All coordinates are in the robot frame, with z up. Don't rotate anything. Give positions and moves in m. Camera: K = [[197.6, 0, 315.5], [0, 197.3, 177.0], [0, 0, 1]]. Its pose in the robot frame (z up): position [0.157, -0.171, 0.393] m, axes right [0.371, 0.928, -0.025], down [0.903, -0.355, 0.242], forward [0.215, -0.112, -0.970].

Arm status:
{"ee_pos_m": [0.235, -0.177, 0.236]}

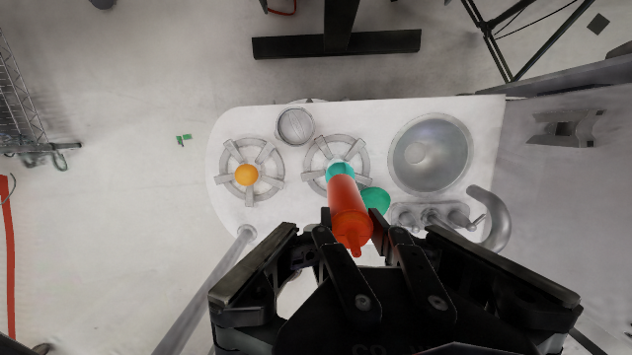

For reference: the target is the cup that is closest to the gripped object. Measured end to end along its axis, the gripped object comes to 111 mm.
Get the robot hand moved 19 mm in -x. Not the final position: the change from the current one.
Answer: [-0.019, 0.000, 0.000]
